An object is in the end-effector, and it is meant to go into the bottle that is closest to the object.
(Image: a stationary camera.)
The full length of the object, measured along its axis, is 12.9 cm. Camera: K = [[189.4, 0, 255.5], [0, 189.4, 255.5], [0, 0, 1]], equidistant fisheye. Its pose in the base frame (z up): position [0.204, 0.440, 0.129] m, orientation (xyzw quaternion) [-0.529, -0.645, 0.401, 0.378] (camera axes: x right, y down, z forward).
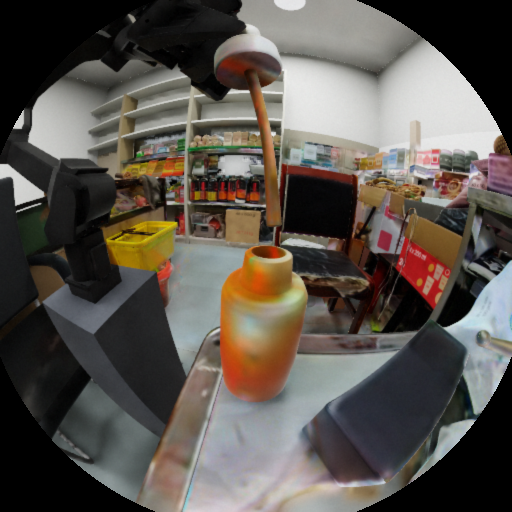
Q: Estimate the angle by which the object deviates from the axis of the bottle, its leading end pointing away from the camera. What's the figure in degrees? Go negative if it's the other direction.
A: -11

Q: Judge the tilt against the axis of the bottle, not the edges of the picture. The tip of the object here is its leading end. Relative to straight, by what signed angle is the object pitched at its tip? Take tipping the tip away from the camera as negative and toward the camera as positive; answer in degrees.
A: +11°

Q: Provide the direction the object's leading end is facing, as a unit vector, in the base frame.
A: [0.18, 0.21, -0.96]

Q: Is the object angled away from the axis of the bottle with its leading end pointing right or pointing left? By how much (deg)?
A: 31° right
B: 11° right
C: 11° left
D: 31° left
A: B

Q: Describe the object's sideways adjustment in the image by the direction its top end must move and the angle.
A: Right, 11°

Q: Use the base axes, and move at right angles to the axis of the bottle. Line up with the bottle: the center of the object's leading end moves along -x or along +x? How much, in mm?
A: 8.3 mm +x

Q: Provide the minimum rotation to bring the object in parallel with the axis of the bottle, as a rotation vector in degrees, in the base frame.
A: [-12, 10, 0]

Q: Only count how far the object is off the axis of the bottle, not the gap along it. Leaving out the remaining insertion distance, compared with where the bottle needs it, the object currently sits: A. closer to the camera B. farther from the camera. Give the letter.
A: B

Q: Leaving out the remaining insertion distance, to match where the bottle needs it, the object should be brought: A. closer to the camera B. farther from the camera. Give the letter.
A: A

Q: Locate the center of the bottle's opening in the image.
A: (268, 251)

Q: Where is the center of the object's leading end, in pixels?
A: (274, 227)

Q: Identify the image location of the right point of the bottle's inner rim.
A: (285, 253)

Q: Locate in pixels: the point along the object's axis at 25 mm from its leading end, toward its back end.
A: (268, 173)

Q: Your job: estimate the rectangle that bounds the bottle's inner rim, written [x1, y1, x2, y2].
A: [252, 246, 285, 258]

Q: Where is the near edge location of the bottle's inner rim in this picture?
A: (268, 258)

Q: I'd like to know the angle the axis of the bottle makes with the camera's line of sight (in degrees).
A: 68

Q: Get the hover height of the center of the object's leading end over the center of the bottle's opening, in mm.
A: 9.2

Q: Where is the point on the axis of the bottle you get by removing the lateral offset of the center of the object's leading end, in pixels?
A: (270, 231)

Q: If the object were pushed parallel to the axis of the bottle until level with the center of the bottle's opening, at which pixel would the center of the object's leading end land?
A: (272, 245)
